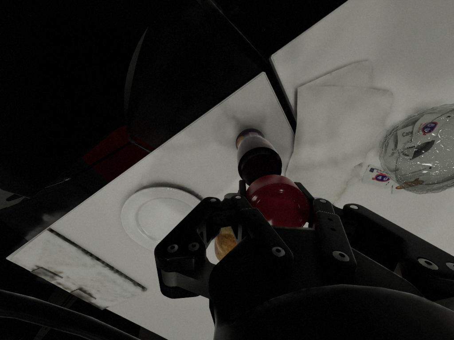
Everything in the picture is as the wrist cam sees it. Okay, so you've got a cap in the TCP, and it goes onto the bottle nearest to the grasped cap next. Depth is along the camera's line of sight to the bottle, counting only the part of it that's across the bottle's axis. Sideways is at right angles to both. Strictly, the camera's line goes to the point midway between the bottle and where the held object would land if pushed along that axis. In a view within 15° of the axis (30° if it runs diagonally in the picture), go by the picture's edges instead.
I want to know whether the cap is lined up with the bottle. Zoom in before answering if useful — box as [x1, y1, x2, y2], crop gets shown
[220, 140, 320, 240]
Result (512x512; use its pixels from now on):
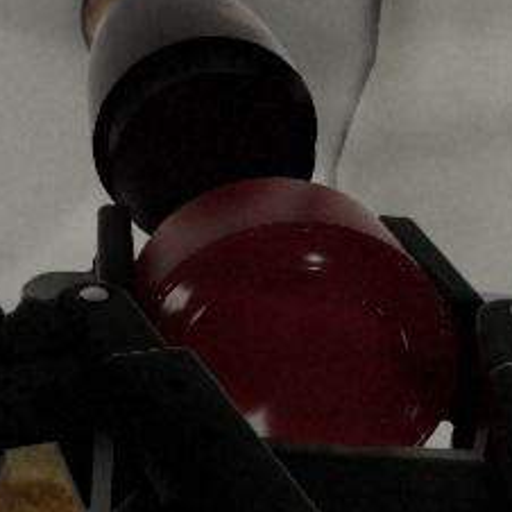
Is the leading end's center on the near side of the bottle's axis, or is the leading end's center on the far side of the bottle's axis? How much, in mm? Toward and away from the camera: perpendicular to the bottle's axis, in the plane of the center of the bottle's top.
Far side, 12 mm
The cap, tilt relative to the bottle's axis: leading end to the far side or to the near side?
Far side
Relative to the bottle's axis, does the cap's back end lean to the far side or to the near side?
Near side
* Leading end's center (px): [265, 308]
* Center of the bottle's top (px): [213, 166]
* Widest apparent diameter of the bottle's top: 208 px
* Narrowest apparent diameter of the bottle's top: 176 px
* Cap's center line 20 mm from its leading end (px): [289, 369]
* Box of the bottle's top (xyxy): [112, 72, 315, 250]
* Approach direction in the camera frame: [0.01, -0.45, 0.89]
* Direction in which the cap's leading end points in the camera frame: [0.08, -0.30, 0.95]
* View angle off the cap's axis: 29°
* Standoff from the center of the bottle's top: 33 mm
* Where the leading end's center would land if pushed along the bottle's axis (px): [229, 213]
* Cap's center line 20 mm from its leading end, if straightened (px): [295, 387]
